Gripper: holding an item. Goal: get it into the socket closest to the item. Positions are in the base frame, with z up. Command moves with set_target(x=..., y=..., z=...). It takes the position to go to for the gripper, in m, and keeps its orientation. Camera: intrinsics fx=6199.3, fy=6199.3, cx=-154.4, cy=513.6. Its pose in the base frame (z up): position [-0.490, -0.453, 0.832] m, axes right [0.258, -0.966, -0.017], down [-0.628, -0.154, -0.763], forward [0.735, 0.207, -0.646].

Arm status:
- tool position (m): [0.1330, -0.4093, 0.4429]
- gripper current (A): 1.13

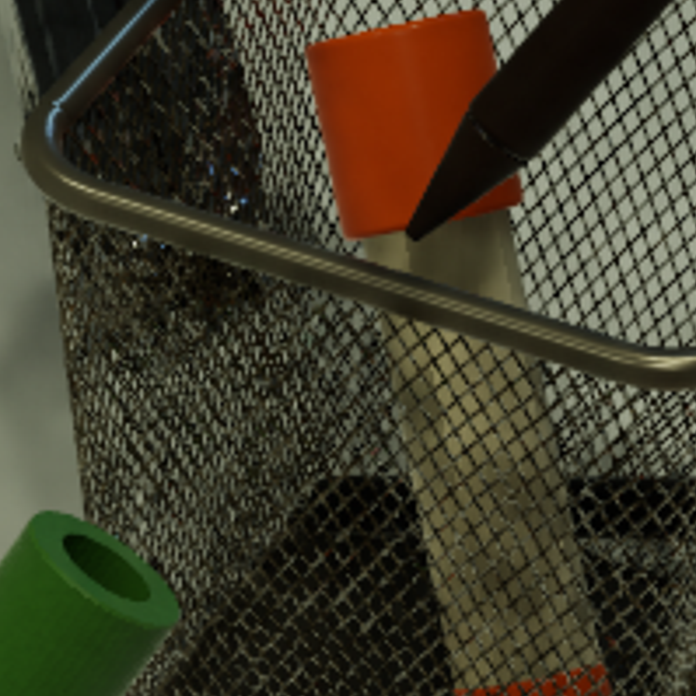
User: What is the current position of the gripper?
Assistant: [0.1330, -0.4093, 0.4429]
